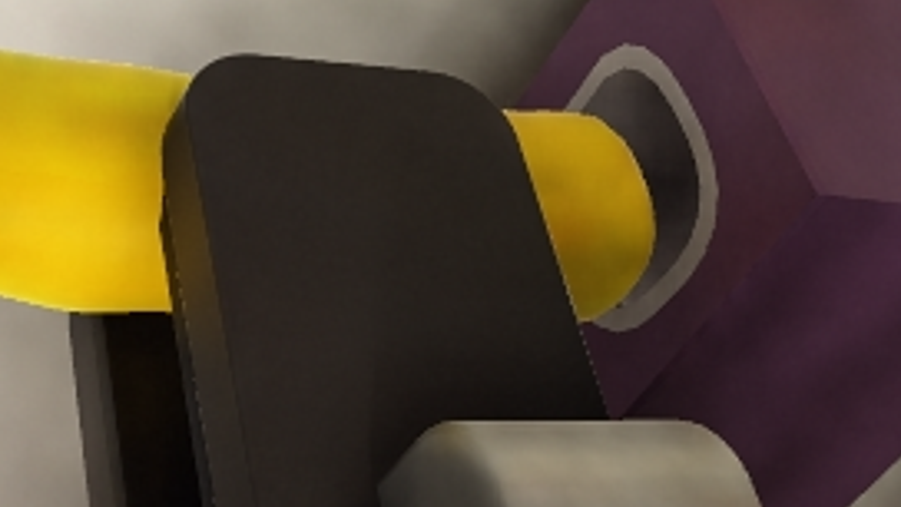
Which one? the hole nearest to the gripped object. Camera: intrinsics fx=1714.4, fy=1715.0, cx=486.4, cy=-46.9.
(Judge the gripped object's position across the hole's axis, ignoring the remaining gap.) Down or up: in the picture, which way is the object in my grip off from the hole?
down

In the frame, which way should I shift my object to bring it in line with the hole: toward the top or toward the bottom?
top

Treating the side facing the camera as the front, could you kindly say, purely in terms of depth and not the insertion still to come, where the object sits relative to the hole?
In front of it

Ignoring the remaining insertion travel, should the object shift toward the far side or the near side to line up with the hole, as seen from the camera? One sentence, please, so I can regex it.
It should shift toward the far side.

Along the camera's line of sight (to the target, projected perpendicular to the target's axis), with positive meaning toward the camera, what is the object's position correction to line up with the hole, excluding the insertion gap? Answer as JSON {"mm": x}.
{"mm": -7.4}
